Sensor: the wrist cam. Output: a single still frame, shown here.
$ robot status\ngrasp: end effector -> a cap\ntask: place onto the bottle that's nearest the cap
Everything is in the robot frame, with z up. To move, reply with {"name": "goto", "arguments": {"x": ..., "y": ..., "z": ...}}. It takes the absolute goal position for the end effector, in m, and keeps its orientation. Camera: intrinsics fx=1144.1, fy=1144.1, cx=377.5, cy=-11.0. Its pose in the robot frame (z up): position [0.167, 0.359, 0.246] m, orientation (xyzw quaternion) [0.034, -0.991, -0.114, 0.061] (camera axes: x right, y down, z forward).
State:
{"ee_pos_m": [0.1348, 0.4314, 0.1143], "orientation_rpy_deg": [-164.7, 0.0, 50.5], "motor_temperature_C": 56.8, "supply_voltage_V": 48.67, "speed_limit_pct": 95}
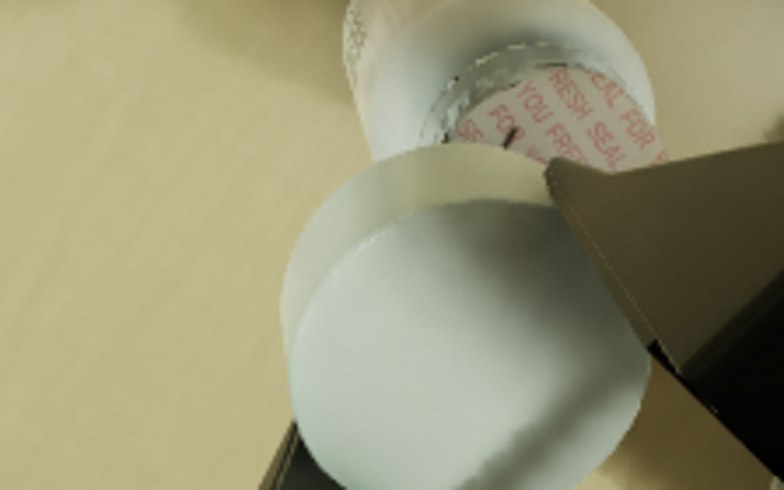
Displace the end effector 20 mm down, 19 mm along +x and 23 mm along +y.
{"name": "goto", "arguments": {"x": 0.1538, "y": 0.4544, "z": 0.0943}}
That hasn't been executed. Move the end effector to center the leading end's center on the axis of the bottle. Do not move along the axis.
{"name": "goto", "arguments": {"x": 0.1146, "y": 0.4248, "z": 0.1143}}
